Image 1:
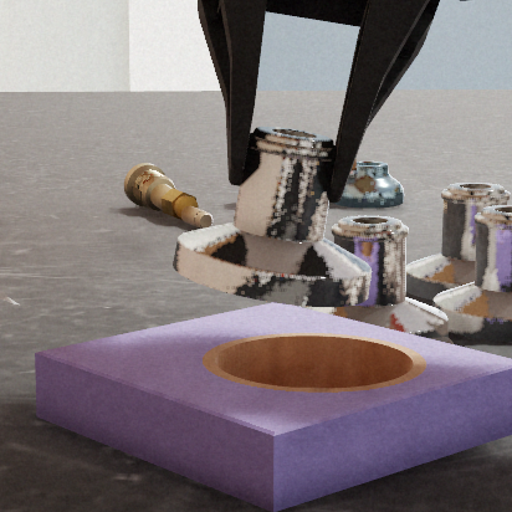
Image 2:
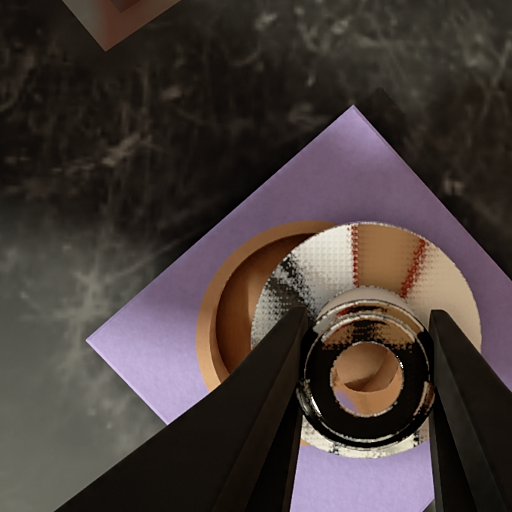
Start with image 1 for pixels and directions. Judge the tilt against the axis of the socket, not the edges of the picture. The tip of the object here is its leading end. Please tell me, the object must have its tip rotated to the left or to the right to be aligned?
To the right.

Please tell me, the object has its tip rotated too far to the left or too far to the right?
Too far to the left.

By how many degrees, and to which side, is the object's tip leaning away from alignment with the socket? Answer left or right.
9 degrees, left

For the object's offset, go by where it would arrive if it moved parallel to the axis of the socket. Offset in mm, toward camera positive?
4.4 mm

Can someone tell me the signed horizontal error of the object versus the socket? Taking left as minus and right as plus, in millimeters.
-12.7 mm
